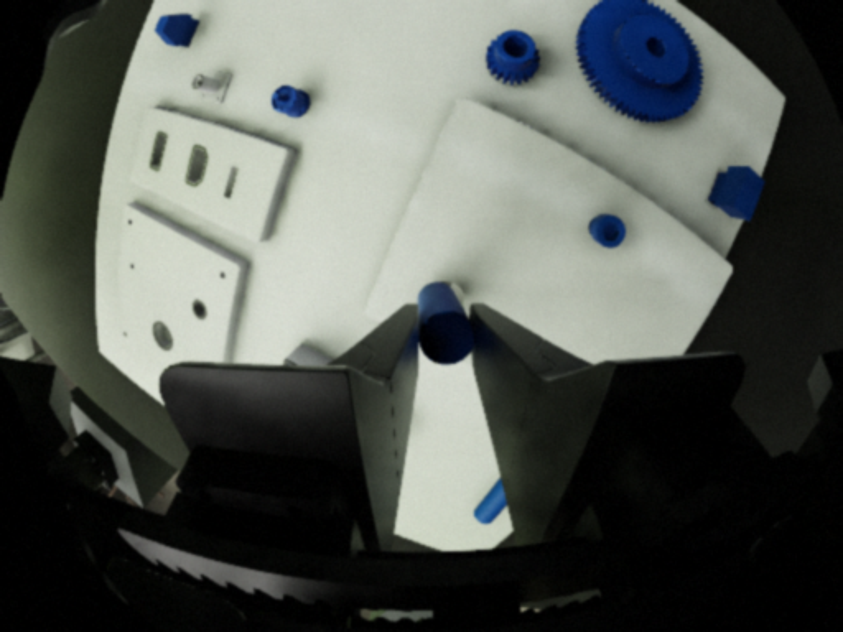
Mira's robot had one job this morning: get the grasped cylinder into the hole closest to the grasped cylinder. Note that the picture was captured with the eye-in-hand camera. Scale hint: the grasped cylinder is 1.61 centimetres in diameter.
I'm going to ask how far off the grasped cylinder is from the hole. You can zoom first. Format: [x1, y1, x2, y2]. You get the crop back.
[370, 210, 540, 380]
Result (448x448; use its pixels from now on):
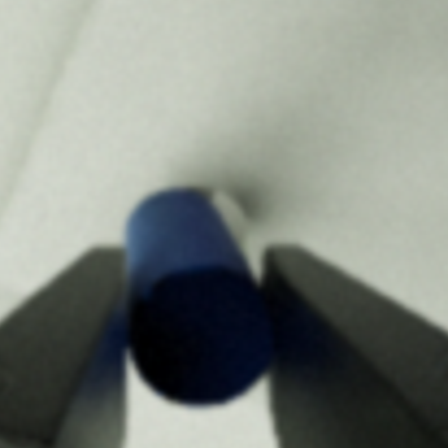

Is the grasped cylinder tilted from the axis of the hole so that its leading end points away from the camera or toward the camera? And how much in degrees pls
Away, 8°

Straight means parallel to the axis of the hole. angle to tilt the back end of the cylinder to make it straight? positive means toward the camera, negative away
-8°

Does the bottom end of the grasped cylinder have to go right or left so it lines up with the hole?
Right

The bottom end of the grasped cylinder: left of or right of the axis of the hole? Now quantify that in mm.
Left, 3.4 mm

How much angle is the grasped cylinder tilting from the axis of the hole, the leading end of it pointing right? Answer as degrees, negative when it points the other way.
-8

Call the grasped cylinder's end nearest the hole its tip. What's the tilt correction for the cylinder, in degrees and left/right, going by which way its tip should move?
8° right
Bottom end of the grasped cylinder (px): x=175, y=238
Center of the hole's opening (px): x=198, y=237
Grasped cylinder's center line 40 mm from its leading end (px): x=196, y=314
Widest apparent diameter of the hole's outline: 103 px
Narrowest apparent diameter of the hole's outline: 96 px
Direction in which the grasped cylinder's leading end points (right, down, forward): [-0.02, -0.26, 0.97]
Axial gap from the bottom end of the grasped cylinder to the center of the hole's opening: 7.5 mm
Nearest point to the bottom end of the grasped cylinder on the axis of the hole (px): x=193, y=252
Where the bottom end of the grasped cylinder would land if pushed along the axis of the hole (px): x=180, y=224
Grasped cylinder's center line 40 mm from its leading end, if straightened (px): x=134, y=343
